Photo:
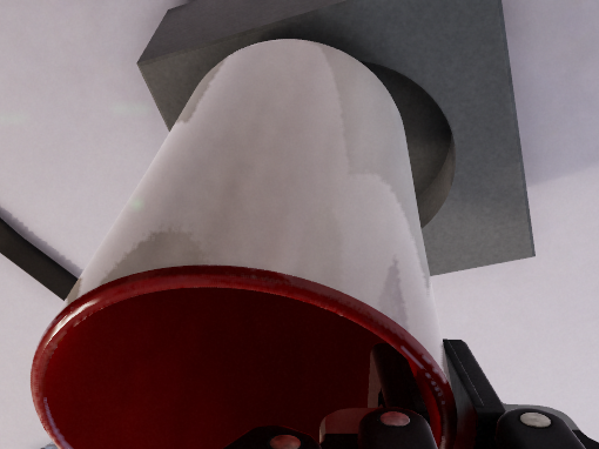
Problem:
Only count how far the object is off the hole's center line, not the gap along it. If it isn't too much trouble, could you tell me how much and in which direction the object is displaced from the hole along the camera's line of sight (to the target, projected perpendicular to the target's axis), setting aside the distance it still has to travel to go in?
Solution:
11.2 mm toward the camera
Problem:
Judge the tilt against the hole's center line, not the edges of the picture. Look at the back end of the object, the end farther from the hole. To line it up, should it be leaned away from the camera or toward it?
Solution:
Toward it
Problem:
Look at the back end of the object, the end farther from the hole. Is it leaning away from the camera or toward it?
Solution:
Away
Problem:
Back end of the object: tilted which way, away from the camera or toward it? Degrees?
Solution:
Away from the camera, 3°
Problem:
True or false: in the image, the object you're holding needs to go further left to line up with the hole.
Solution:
False
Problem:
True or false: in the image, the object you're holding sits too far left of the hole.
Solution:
True
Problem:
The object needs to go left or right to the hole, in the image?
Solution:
Right
